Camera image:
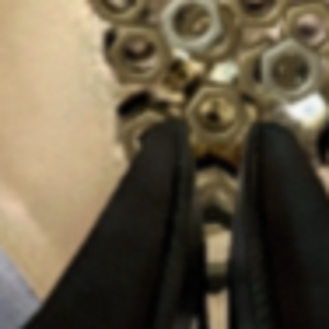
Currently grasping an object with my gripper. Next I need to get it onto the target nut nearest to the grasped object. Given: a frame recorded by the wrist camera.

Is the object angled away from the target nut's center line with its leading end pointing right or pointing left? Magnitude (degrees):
Unclear from this view: probably between 21° left and 9° right. I'd look again from closer, or from another side.
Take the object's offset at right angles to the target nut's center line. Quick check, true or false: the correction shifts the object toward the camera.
True
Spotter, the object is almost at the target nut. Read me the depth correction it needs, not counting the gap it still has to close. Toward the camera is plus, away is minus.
+2 mm
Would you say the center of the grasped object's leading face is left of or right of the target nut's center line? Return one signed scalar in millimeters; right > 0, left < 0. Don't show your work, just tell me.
0
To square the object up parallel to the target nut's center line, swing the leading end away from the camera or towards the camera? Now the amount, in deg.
Hard to tell from this view: probably between 29° towards and 1° away. A closer look or another angle would help.
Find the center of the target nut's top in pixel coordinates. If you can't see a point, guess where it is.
(217, 116)
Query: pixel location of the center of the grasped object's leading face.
(213, 237)
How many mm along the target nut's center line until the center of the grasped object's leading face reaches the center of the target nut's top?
35 mm
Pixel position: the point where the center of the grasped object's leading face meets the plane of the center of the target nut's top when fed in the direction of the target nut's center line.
(217, 133)
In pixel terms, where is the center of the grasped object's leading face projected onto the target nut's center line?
(214, 214)
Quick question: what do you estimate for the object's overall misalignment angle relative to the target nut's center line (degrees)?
3°
